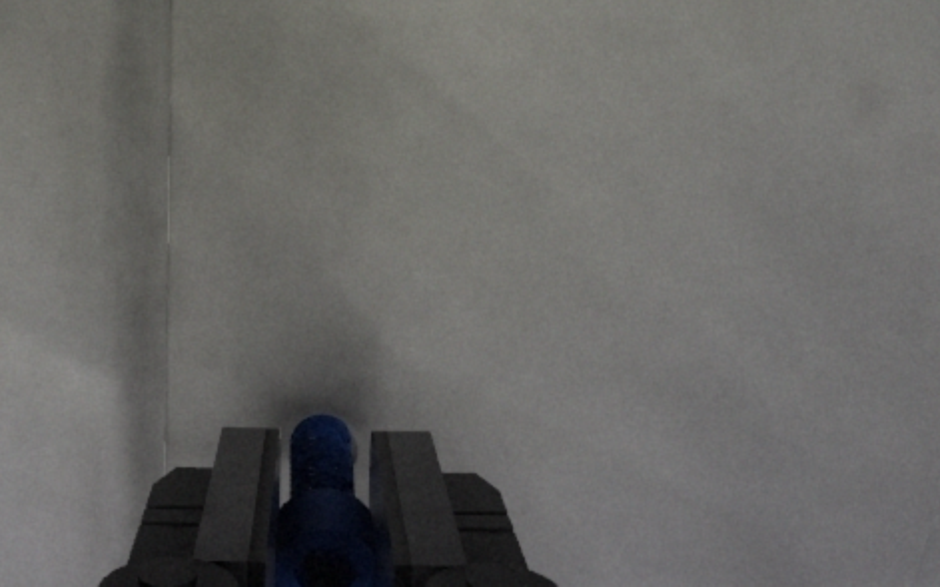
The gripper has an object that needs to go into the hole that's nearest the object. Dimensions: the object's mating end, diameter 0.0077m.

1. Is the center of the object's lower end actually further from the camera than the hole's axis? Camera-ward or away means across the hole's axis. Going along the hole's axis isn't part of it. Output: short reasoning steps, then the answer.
Leading end at [320, 439], hole at [322, 452]
Gap along the axis ≈ 1.1 mm
Pushed straight in, it lands at [320, 433]
Its miss has a component of 19.4 px nearer to the camera
Scale that way ≈ 6.12 px/mm
Offset = 19.4 / 6.12 = 3.2 mm
=> no
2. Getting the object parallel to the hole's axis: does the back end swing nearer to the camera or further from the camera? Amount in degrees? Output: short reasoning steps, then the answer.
If it were straight, the object would be seen about 39° from end-on
It's seen about 34° from end-on
Its back end leans 39 - 34 = 5° nearer to the camera, so its leading end points further from the camera
=> 5° further
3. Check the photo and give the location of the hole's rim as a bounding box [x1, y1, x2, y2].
[287, 425, 356, 480]
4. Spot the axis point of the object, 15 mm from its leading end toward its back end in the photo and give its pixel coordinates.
[323, 510]
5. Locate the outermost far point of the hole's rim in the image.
[322, 480]
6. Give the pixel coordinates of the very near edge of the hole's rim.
[321, 425]
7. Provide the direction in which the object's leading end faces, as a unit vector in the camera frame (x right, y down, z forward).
[-0.02, -0.39, 0.92]
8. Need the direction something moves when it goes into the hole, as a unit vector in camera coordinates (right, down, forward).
[-0.01, -0.47, 0.88]
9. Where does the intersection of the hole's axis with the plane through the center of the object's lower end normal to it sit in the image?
[322, 458]
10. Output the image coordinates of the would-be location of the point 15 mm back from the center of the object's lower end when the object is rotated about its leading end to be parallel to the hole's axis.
[321, 519]
